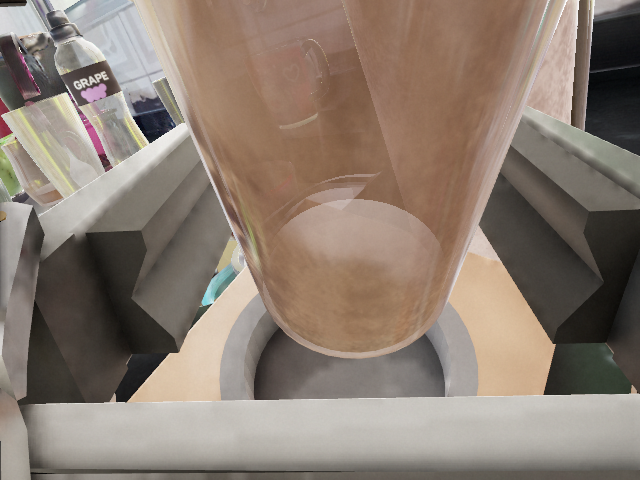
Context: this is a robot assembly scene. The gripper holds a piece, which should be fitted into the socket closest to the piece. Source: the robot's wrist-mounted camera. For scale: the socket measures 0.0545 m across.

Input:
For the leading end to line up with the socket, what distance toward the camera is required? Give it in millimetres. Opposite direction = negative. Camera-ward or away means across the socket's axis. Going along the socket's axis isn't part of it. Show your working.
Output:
Leading end at (353, 276), socket at (345, 354)
Gap along the axis ≈ 10.4 mm
Pushed straight in, it lands at (354, 298)
Its miss has a component of 55.2 px away from the camera
Scale that way ≈ 3.08 px/mm
Offset = 55.2 / 3.08 = 17.9 mm
So: 17.9
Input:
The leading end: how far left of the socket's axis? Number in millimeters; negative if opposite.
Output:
-3.8
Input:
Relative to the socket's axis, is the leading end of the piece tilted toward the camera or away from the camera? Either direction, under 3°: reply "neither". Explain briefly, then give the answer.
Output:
If it were straight, the piece would be seen about 38° from end-on
It's seen about 37° from end-on
Its tail end leans 38 - 37 = 1° toward the camera, so its leading end points away from the camera
So: neither
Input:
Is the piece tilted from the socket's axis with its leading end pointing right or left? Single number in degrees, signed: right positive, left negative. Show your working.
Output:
Leading end at (353, 276)
50 mm back along its center line: (350, 116)
If it were straight, that would be at (344, 114)
The difference has a component of 5.5 px right
At about 5.24 px/mm, that's 5.5 / 5.24 = 1.0 mm
Its tail end leans asin(1.0 / 50) = 1° that way, so its leading end points left
So: -1
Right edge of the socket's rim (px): (448, 347)
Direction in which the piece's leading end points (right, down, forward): [0.07, 0.67, 0.74]
